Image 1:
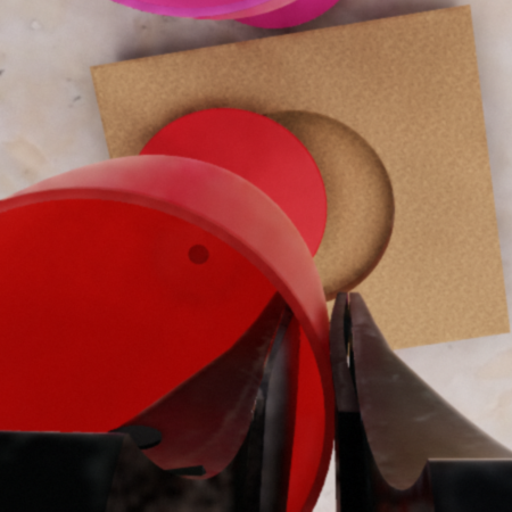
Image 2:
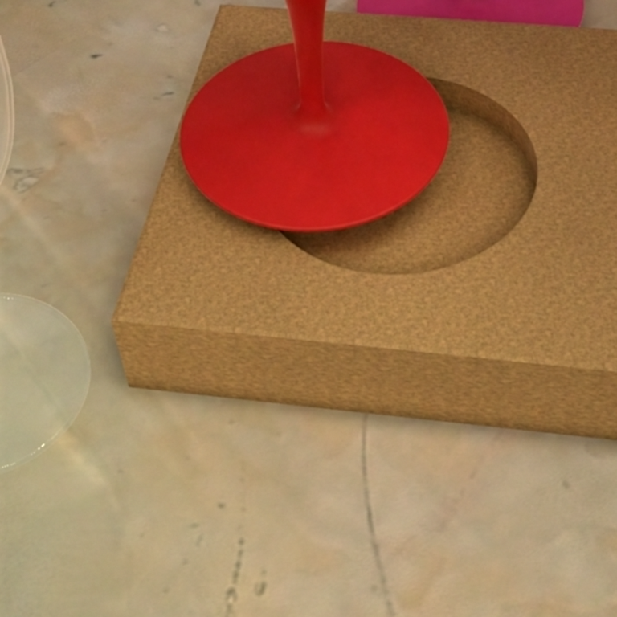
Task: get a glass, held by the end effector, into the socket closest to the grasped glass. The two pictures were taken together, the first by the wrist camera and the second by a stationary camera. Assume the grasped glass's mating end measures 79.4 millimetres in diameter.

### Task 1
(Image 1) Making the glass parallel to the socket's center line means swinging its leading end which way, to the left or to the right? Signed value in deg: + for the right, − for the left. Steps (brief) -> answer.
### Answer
Leading end at (226,207)
50 mm back along its center line: (205,241)
If it were straight, that would be at (202,241)
The difference has a component of 3.9 px to the right
At about 3.04 px/mm, that's 3.9 / 3.04 = 1.3 mm
Its tail end leans asin(1.3 / 50) = 1° that way, so its leading end points to the left
Answer: +1
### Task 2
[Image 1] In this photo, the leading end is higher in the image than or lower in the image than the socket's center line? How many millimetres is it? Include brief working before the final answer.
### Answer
Leading end at (226,207), socket at (293,211)
Gap along the axis ≈ 5.3 mm
Pushed straight in, it lands at (229,204)
Its miss has a component of 6.2 px toward the top of the picture
Scale that way ≈ 2.41 px/mm
Offset = 6.2 / 2.41 = 2.6 mm
Answer: higher, 2.6 mm
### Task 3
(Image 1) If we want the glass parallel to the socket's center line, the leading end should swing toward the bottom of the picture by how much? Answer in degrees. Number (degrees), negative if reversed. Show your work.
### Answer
Leading end at (226,207)
50 mm back along its center line: (205,241)
If it were straight, that would be at (202,241)
The difference has a component of 0.1 px toward the bottom of the picture
At about 2.94 px/mm, that's 0.1 / 2.94 = 0.0 mm
Its tail end leans asin(0.0 / 50) = 0° that way
Answer: 0
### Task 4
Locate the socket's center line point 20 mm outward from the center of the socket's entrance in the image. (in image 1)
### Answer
(290,223)
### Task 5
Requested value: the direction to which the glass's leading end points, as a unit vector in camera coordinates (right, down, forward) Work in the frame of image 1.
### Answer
[-0.02, -0.19, 0.98]
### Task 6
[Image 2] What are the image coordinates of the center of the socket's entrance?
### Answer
(396,169)
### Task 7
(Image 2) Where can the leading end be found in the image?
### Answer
(314,133)
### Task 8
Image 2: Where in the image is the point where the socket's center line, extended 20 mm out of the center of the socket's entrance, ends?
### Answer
(394,118)
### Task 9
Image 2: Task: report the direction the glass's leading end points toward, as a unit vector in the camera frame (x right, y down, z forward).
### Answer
[0.05, 0.64, 0.77]
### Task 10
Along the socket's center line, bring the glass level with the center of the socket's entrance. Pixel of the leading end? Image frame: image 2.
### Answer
(315,146)
